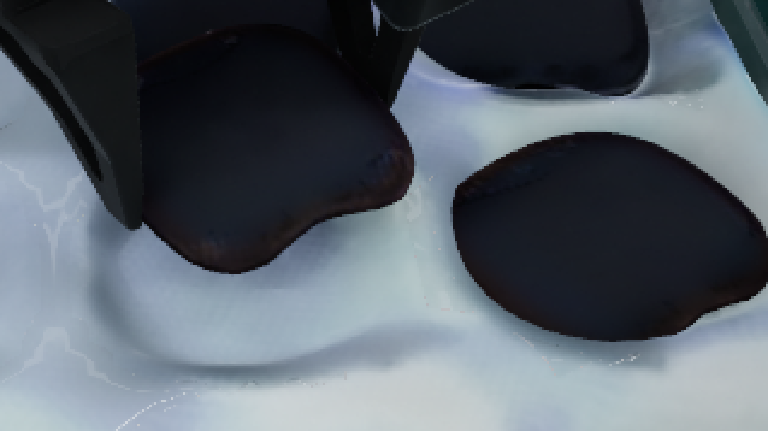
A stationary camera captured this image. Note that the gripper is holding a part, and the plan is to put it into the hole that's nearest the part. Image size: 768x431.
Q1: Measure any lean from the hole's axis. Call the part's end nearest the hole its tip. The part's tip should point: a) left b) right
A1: b
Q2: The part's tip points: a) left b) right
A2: a
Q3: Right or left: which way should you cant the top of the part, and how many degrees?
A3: Left, 5 degrees
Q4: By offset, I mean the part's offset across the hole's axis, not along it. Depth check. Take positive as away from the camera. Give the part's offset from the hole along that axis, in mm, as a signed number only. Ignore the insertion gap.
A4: +18.1
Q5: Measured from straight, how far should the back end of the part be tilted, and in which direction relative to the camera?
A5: 7°, away from the camera
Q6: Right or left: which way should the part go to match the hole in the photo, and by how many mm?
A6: Left, 7.5 mm
